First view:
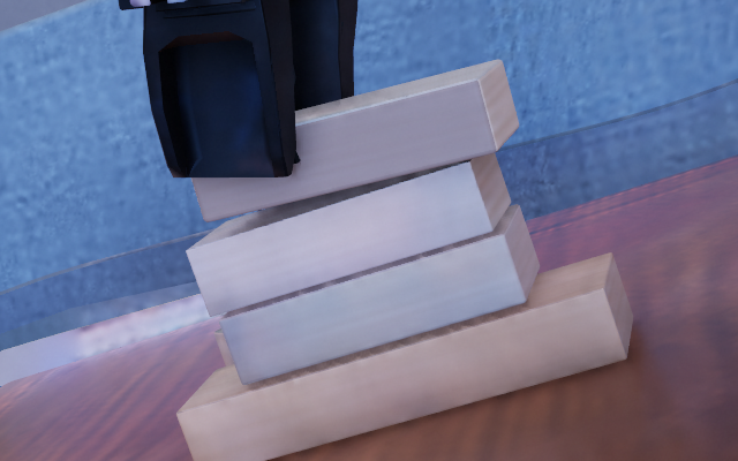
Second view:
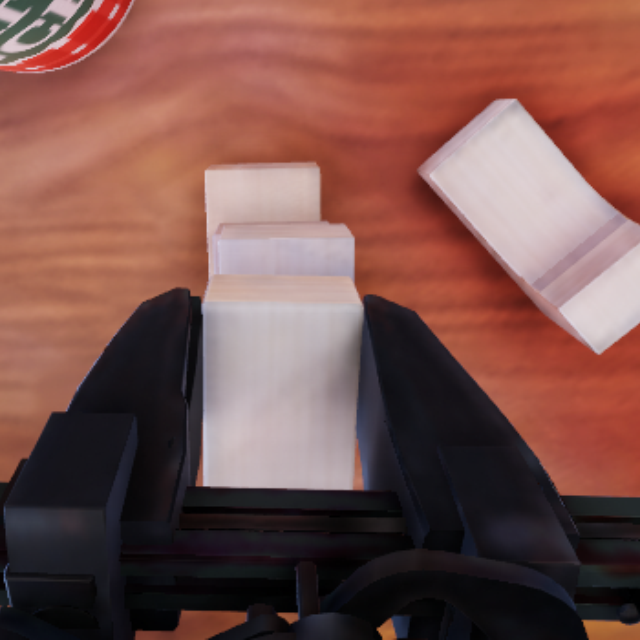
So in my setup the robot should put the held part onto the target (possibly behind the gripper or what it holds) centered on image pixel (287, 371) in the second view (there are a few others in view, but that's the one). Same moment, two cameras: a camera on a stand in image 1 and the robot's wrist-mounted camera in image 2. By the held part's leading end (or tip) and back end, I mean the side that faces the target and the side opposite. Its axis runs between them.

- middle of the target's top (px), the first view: [339, 192]
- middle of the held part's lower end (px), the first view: [364, 174]
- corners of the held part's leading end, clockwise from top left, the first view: [202, 224], [246, 194], [521, 127], [498, 153]
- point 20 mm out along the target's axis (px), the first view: [306, 99]
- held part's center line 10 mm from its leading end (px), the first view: [351, 127]
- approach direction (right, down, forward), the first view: [0.33, 0.93, 0.15]
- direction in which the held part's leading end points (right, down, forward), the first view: [0.27, 0.95, 0.16]
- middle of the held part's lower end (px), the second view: [278, 404]
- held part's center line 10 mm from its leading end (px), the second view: [279, 433]
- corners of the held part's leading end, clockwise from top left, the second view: [209, 272], [352, 275], [339, 522], [211, 520]
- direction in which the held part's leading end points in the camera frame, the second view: [0.01, -0.23, 0.97]
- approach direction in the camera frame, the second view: [0.02, -0.16, 0.99]
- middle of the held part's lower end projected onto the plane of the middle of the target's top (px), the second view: [278, 399]
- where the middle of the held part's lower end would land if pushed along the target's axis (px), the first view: [368, 184]

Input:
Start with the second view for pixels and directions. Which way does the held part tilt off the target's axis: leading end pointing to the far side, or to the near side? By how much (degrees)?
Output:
3.7° to the near side

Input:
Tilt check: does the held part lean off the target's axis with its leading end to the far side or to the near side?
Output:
near side

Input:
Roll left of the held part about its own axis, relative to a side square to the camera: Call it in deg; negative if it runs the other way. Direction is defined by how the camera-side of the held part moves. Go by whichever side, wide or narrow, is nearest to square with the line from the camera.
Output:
-2.7

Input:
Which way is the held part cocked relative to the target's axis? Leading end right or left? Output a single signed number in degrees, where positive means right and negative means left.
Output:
-0.3

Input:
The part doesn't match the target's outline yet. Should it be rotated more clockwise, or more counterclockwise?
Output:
It should be rotated more counterclockwise.

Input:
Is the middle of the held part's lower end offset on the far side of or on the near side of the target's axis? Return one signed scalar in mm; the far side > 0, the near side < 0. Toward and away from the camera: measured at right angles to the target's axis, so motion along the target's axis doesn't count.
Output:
6.7

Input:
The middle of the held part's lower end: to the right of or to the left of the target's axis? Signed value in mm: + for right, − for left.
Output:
-2.4

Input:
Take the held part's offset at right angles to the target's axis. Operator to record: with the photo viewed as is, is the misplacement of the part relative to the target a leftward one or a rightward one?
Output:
Leftward

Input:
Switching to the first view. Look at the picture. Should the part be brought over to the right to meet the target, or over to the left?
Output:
left

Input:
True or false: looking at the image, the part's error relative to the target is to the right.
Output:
True
